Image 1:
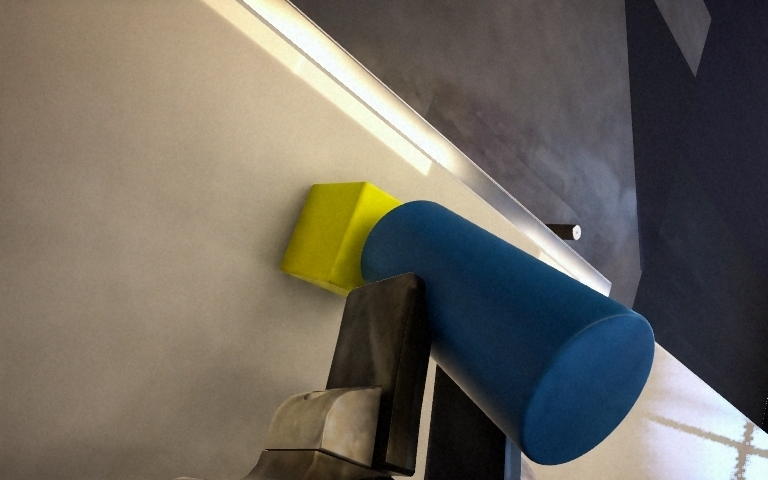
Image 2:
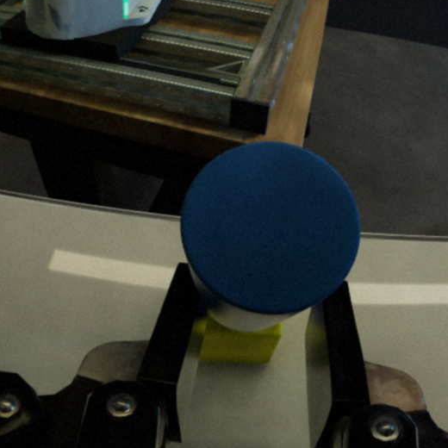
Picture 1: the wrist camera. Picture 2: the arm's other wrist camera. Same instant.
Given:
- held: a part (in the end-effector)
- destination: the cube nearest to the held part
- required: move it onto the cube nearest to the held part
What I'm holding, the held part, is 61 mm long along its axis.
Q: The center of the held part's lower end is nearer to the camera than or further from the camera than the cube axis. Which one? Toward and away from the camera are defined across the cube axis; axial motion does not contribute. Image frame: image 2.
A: Further
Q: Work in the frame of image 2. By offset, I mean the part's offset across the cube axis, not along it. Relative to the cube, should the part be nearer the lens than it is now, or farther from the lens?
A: Nearer
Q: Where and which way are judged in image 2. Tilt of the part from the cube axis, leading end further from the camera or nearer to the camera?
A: Further
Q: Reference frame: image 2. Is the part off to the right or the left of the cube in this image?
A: The right
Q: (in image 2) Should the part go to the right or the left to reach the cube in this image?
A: The left
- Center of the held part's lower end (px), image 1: [411, 253]
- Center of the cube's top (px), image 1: [387, 250]
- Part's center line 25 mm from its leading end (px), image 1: [466, 297]
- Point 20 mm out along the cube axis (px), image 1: [440, 256]
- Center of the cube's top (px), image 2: [234, 292]
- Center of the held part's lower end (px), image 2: [247, 282]
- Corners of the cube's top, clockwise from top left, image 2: [191, 252], [278, 256], [283, 335], [185, 332]
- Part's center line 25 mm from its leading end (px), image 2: [255, 266]
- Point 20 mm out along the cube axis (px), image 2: [240, 258]
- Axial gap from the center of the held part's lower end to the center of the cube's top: 0.57 cm
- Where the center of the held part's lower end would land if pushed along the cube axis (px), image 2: [246, 290]
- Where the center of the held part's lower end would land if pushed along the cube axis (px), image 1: [397, 251]
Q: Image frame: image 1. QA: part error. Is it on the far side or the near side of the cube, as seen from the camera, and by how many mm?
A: Far side, 3.5 mm
